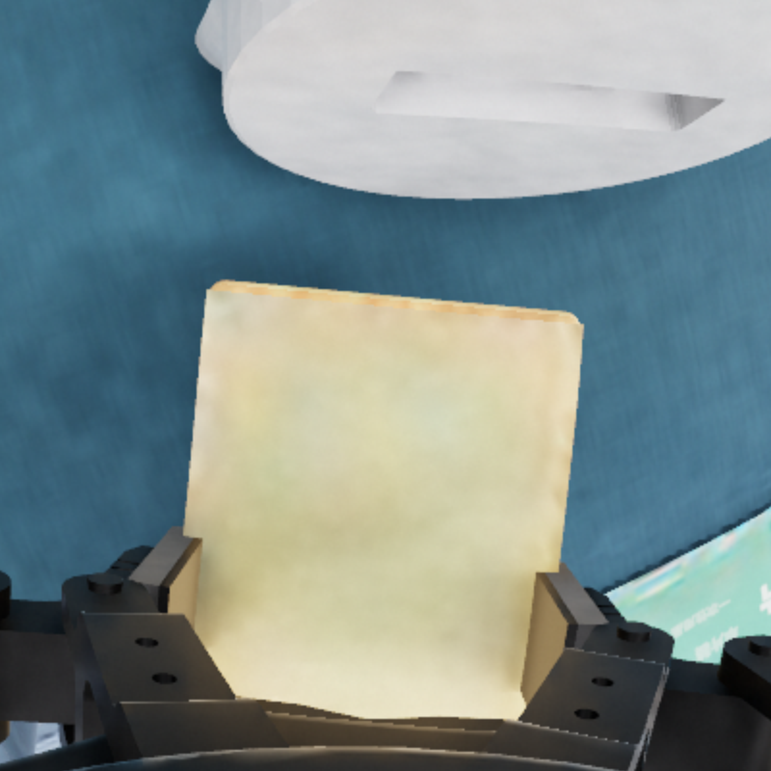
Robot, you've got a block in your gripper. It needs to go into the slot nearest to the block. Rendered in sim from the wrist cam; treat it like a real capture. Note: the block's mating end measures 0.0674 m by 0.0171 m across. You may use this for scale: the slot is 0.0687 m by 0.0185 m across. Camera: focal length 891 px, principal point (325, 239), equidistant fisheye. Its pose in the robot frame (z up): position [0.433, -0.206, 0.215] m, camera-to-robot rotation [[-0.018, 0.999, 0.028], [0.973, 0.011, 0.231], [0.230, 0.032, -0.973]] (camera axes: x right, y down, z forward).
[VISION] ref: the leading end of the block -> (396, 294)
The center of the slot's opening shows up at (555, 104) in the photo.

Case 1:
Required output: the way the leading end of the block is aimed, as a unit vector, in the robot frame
[-0.98, 0.12, -0.13]
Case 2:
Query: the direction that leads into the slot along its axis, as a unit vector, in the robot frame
[-0.96, 0.00, -0.28]
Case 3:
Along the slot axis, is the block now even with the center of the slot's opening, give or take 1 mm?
No
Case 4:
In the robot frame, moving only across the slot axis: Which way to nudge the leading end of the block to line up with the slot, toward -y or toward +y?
+y
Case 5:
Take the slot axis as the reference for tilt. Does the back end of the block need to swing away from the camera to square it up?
No
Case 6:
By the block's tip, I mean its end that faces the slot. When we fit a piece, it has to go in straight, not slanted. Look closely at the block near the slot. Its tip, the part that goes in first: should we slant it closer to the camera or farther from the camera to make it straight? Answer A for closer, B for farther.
B
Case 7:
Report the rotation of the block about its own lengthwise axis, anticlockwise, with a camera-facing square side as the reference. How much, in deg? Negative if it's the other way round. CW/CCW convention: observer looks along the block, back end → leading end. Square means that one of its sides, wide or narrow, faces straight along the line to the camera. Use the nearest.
-1
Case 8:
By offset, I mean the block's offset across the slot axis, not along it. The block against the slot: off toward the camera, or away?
away
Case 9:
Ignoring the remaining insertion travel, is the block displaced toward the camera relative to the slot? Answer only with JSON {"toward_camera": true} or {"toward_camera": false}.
{"toward_camera": false}
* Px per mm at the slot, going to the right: 5.2
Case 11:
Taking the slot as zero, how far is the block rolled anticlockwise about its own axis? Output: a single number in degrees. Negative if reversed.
16
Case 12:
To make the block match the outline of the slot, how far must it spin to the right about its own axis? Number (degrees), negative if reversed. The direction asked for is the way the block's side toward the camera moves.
16
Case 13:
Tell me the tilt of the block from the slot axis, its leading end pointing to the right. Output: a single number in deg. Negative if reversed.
10
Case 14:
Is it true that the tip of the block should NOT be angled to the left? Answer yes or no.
no
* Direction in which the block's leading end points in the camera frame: [0.10, -0.99, 0.12]
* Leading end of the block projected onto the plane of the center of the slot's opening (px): (385, 129)
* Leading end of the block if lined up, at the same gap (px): (577, 274)
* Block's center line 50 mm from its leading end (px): (368, 561)
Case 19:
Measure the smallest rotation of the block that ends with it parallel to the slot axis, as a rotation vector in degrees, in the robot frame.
[-2, -9, 7]
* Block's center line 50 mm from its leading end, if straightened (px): (412, 567)
